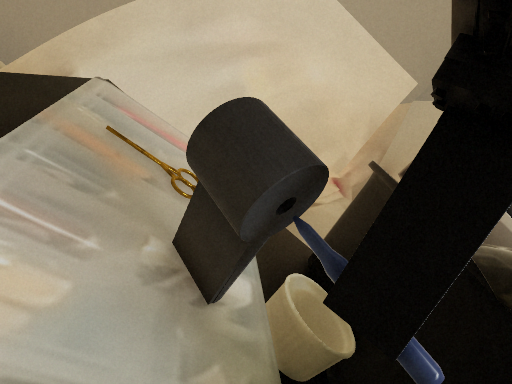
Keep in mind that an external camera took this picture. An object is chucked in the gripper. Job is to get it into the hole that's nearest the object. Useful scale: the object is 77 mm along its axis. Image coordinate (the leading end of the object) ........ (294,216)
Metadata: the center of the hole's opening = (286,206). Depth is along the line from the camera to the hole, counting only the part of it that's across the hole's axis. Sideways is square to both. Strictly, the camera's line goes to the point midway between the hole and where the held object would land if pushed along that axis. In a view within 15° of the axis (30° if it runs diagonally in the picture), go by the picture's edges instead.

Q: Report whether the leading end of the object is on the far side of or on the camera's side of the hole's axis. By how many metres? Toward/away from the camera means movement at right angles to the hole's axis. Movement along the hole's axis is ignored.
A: Far side, 0.002 m
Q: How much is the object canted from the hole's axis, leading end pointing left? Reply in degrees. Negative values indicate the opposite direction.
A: 0
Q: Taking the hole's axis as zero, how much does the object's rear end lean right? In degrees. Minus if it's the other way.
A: 0
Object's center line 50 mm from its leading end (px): (376,314)
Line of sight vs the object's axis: 73 degrees
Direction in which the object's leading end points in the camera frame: [-0.58, -0.71, 0.41]
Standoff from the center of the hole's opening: 0.006 m
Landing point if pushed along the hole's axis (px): (286,207)
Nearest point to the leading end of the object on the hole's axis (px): (294,215)
